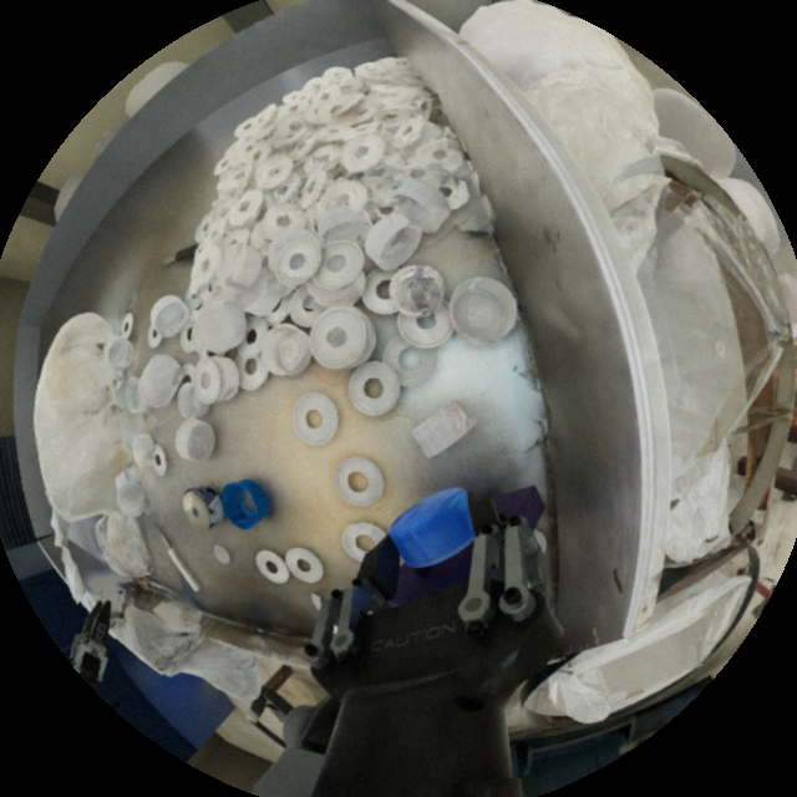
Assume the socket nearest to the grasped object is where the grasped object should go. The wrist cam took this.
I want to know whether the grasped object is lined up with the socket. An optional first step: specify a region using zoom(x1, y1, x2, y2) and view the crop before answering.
zoom(360, 420, 560, 620)
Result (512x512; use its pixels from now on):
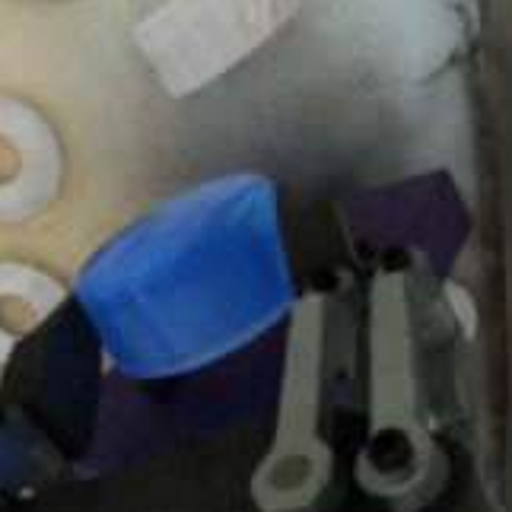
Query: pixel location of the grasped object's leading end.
[214, 306]
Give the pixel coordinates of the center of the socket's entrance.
[229, 336]
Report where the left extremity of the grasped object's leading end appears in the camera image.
[114, 362]
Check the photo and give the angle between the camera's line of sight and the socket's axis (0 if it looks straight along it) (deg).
65°
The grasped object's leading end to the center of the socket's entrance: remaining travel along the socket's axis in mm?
18.7 mm
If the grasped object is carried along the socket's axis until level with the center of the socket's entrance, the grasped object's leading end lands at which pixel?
[248, 359]
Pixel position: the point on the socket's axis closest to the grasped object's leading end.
[197, 286]
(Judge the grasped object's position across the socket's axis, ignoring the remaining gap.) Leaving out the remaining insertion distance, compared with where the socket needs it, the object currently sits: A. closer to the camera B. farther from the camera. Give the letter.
A
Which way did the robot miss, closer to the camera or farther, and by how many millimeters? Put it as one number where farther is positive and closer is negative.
-19.2 mm
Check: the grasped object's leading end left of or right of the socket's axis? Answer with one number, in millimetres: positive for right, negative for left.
+0.8
